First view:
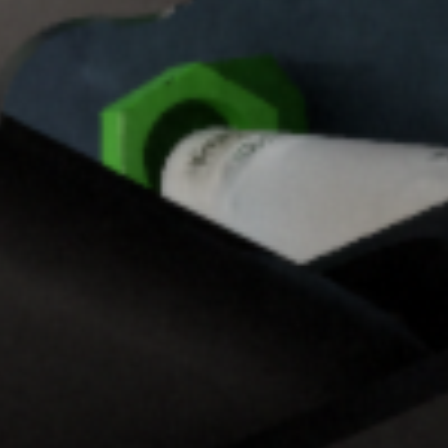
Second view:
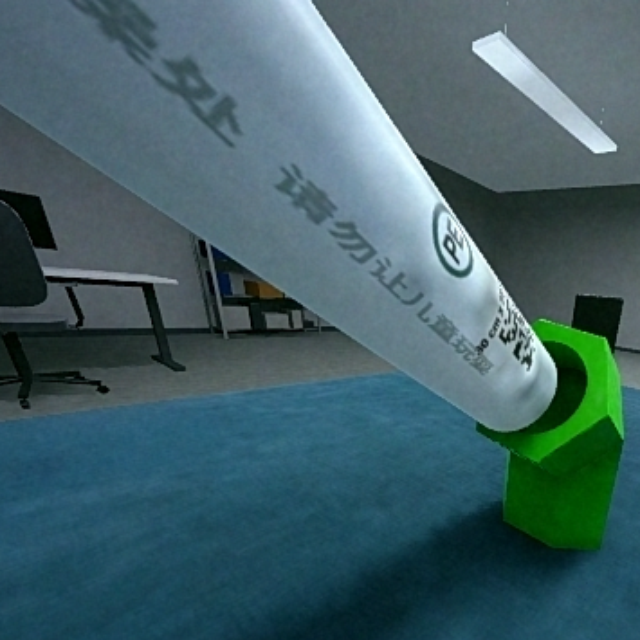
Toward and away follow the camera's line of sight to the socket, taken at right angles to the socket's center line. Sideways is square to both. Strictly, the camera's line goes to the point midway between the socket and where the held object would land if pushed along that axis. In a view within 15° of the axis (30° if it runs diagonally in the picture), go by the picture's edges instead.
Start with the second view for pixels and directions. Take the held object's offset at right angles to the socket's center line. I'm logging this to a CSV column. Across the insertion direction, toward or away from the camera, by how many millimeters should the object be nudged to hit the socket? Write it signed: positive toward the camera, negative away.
7
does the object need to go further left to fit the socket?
no
